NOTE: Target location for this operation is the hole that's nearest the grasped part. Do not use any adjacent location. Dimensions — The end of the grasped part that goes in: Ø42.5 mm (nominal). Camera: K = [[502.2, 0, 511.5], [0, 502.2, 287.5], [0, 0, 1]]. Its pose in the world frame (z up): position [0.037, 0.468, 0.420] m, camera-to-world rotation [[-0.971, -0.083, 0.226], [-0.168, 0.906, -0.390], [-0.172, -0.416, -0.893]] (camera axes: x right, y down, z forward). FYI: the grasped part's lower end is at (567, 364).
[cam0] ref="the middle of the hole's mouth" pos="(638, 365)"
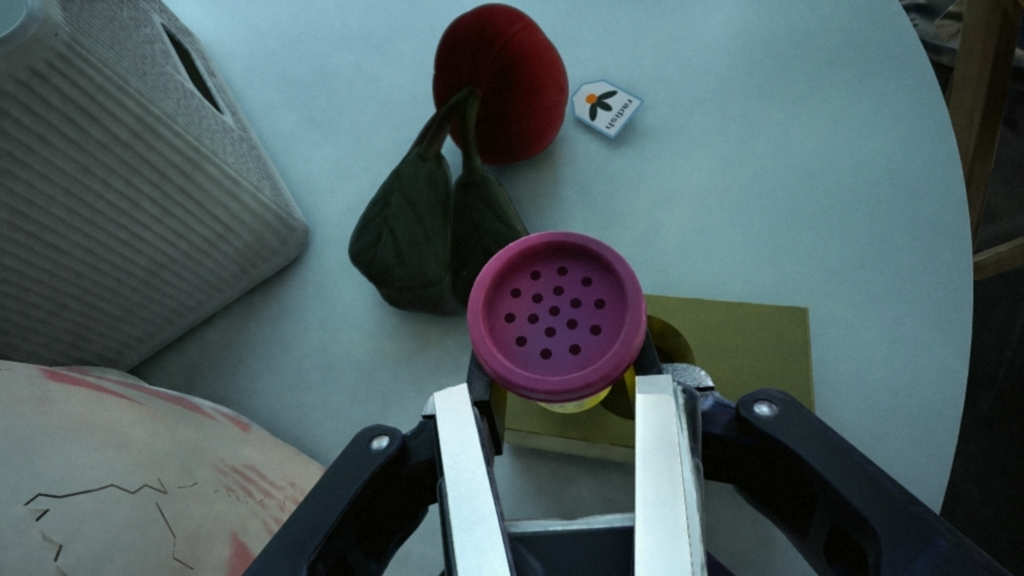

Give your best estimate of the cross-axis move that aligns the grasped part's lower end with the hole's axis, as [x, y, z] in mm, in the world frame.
[-26.2, -6.7, 0.0]

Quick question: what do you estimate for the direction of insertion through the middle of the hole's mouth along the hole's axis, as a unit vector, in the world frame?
[0.00, 0.00, -1.00]

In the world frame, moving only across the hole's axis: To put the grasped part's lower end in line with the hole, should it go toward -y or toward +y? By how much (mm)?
-y, 7 mm

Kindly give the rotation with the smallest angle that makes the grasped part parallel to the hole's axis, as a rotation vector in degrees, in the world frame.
[-1, 0, 0]

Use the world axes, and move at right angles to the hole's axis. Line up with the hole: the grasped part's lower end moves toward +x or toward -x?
-x

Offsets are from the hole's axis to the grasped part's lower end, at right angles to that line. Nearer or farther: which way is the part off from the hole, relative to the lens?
Nearer

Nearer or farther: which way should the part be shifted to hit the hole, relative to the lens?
Farther

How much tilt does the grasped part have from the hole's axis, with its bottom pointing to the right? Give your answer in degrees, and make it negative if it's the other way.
0

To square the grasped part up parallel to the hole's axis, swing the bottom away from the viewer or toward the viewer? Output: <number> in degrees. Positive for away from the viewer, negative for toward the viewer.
1
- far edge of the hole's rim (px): (634, 313)
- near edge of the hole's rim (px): (641, 421)
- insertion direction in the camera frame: [0.17, 0.42, 0.89]
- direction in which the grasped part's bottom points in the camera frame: [0.17, 0.43, 0.89]
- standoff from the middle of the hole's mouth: 13 mm
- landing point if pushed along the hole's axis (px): (569, 373)
